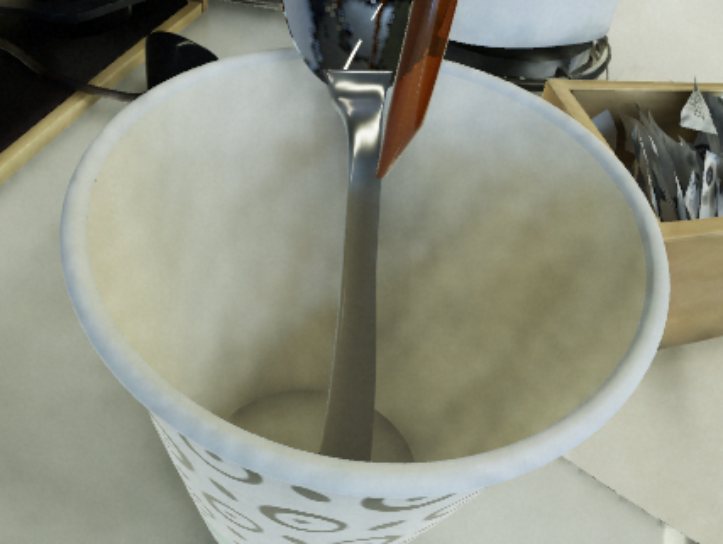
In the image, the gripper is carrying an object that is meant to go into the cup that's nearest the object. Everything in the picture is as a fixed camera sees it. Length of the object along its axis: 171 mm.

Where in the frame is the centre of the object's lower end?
[383, 175]
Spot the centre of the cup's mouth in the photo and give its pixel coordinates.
[380, 187]
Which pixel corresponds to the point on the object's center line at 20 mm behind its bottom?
[415, 52]
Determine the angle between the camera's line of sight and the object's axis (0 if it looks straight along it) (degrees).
50.1°
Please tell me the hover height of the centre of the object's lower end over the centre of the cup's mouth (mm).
2.0 mm
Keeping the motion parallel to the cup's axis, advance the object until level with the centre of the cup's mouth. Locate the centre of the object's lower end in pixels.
[381, 185]
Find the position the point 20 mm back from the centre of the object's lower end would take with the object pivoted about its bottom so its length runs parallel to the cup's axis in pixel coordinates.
[406, 48]
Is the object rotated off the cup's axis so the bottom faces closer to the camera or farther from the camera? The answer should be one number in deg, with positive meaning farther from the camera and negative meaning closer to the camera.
1.5
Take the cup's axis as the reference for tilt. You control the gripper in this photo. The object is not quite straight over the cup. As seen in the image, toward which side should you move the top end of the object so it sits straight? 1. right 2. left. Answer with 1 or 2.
2
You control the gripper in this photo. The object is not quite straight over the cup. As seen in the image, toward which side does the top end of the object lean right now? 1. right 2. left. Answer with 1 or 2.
1
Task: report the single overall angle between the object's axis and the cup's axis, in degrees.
3.7°
